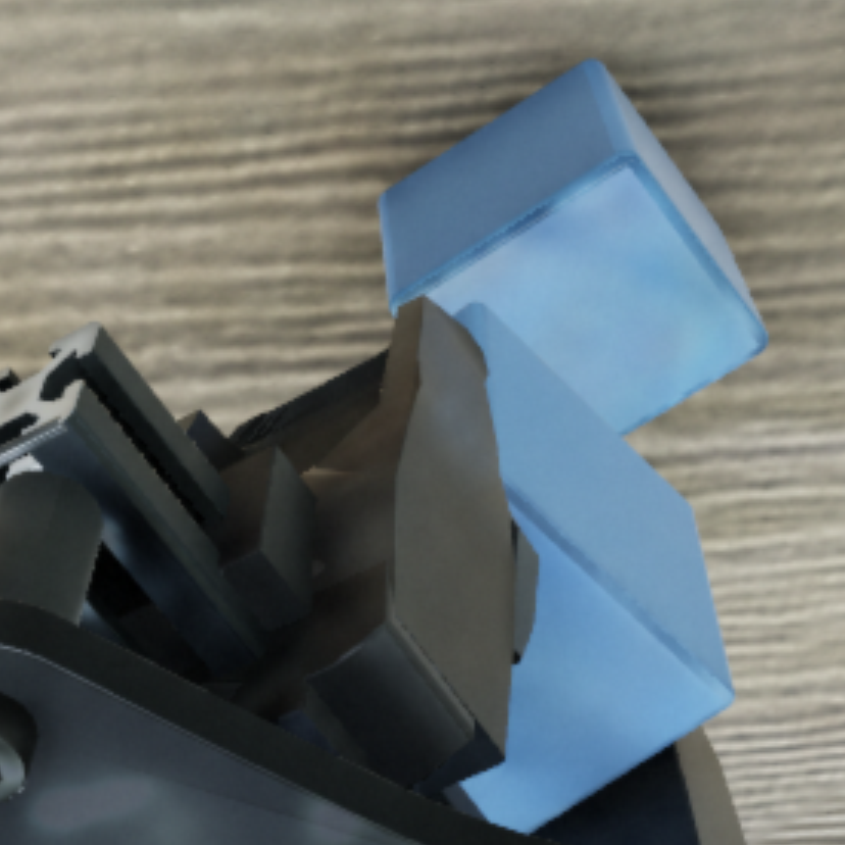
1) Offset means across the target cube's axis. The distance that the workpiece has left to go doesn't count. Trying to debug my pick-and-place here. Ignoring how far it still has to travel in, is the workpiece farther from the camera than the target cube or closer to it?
Closer

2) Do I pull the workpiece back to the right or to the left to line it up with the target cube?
right

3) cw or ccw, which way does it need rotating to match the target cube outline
cw

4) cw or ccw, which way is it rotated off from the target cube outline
ccw

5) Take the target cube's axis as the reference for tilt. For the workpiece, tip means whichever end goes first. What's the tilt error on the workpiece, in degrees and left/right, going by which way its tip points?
2.9° right

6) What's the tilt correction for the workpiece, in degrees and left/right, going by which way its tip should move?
2.9° left

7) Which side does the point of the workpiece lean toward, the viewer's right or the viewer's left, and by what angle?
The viewer's right, 2.9°
